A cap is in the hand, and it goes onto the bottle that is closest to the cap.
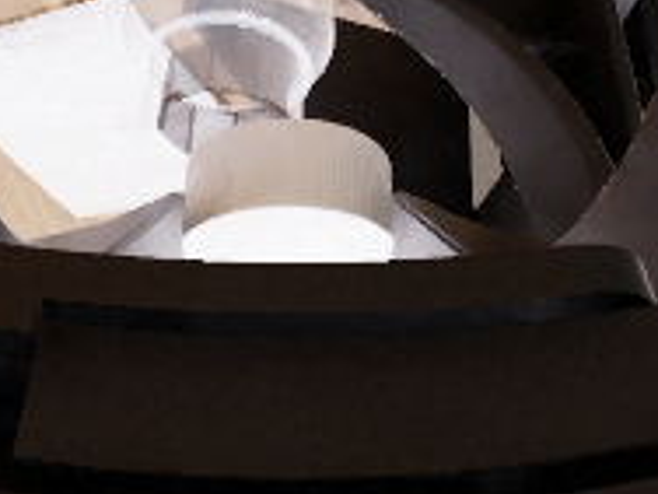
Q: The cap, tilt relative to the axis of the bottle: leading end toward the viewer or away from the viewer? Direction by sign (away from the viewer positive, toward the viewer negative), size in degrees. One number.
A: -2
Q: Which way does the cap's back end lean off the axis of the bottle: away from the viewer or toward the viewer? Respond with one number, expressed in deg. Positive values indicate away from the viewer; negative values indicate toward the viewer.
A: 2
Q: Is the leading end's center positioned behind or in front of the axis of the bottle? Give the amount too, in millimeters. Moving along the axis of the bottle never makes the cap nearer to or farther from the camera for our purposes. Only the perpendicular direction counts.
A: 5.7 mm in front
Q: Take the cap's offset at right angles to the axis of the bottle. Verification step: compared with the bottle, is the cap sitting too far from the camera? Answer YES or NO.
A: NO
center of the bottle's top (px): [220, 126]
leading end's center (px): [288, 173]
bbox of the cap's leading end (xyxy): [186, 117, 389, 220]
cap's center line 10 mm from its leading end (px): [287, 219]
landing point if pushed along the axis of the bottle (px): [289, 113]
